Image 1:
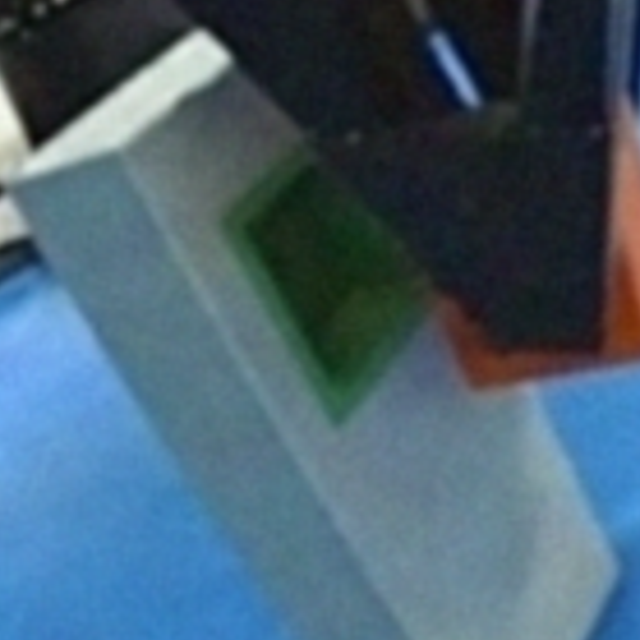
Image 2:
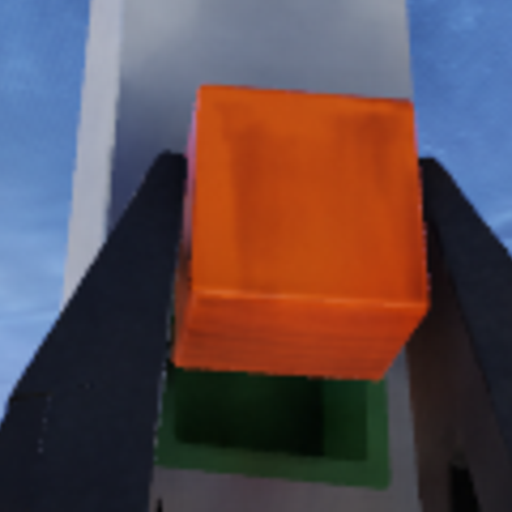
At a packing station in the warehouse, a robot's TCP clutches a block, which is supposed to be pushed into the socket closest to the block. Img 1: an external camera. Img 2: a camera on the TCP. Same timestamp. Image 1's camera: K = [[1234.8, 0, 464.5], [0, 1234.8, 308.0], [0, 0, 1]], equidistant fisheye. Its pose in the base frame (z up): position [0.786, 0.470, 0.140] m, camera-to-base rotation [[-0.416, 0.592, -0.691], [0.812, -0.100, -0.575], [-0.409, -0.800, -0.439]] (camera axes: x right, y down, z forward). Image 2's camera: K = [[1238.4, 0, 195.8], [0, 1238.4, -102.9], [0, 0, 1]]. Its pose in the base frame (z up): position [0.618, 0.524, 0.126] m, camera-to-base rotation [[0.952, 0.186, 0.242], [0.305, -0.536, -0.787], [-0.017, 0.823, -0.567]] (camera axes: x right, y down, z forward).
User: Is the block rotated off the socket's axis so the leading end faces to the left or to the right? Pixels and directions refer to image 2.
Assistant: Right
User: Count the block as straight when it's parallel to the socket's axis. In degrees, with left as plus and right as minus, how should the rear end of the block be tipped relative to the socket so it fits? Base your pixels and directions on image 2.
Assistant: -13°
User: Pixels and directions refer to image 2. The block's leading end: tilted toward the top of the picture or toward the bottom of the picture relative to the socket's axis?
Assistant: Down
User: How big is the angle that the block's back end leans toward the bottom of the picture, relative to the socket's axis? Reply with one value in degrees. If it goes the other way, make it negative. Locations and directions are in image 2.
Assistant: -4
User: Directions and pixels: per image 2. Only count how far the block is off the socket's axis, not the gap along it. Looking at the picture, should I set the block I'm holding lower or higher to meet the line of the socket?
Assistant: lower
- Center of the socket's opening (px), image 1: (344,258)
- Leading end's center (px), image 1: (459,258)
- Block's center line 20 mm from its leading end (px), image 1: (608,227)
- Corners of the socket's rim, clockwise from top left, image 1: (241,228), (350,123), (430,283), (338,400)
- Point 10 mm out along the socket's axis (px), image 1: (404,248)
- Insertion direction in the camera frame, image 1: [-0.81, 0.10, 0.57]
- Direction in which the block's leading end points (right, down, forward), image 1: [-0.91, 0.18, 0.38]
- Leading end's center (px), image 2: (277,273)
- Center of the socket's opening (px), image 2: (273,346)
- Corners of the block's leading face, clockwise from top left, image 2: (181,173), (372,188), (382,383), (171,368)
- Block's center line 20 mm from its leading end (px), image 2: (302,207)
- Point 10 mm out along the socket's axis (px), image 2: (301,326)
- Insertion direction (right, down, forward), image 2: [-0.31, 0.54, 0.79]
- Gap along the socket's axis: 13.5 mm
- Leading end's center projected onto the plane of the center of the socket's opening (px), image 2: (241,303)
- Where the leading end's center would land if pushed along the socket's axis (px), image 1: (377,271)
